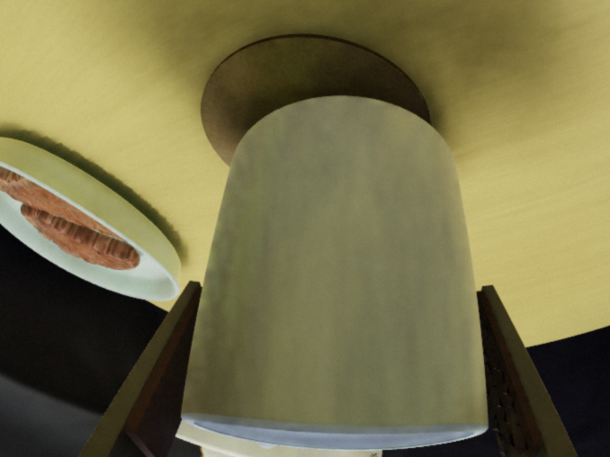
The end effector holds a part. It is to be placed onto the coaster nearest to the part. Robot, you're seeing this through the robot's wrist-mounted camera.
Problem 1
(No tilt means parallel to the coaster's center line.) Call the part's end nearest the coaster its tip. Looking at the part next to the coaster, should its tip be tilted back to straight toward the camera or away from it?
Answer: Its tip should be tilted back toward the camera.
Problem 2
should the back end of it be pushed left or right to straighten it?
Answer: left
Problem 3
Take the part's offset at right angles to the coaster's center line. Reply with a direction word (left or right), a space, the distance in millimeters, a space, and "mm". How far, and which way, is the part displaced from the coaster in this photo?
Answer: right 15.0 mm
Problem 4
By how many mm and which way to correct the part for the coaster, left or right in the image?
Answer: 15.0 mm left
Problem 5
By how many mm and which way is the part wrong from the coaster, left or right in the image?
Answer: 15.0 mm right
